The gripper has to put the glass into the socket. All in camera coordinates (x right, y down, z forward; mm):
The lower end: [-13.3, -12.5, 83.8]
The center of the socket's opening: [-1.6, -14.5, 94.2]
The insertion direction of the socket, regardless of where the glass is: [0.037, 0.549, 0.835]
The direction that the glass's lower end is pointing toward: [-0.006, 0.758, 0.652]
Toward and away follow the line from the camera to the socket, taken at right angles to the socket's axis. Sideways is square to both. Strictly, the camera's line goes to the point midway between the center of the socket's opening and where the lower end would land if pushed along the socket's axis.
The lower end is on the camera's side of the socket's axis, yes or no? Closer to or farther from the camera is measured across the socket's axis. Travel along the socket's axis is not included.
yes
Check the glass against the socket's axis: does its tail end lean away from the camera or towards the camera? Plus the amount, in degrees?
away, 15°
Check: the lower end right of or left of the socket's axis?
left
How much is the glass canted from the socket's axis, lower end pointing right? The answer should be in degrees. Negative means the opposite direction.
-5
